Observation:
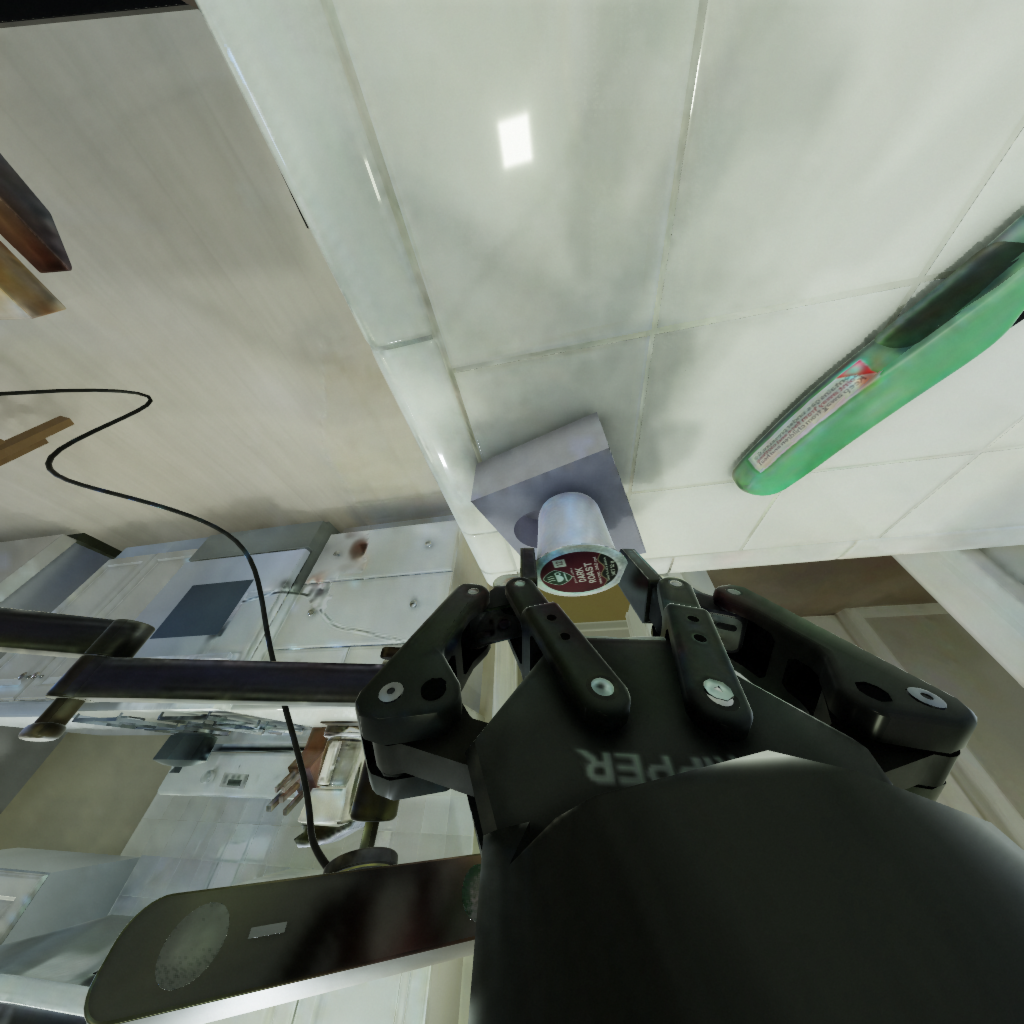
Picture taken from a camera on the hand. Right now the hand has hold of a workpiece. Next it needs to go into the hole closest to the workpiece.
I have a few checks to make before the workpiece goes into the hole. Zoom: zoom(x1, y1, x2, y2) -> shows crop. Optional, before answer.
zoom(500, 440, 690, 630)
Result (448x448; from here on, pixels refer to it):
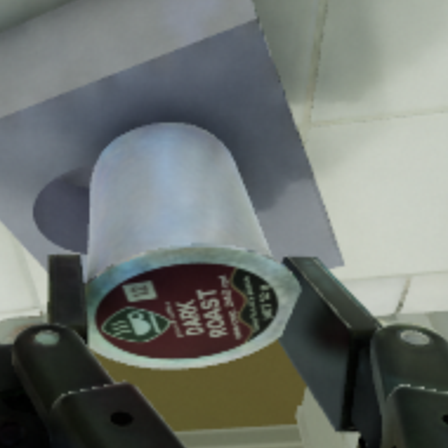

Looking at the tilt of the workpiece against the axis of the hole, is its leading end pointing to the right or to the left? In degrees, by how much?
1 deg left

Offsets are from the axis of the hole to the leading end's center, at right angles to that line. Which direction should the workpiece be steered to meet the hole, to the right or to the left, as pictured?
It should be steered to the left.

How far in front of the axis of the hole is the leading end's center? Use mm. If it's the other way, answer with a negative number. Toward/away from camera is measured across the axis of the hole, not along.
17.9

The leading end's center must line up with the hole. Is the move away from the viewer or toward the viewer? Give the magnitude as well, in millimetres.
17.9 mm away

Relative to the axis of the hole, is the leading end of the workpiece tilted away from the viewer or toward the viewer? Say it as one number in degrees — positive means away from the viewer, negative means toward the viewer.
1

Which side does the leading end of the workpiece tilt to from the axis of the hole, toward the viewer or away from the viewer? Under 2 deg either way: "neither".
neither

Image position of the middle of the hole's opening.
[106, 212]

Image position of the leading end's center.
[160, 167]

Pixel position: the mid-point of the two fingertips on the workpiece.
[176, 289]

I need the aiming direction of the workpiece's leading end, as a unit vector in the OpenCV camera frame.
[0.01, -0.73, 0.69]

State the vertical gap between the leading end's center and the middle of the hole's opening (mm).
0.4

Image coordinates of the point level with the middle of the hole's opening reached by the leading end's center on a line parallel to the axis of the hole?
[160, 166]

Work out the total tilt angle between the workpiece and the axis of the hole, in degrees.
1
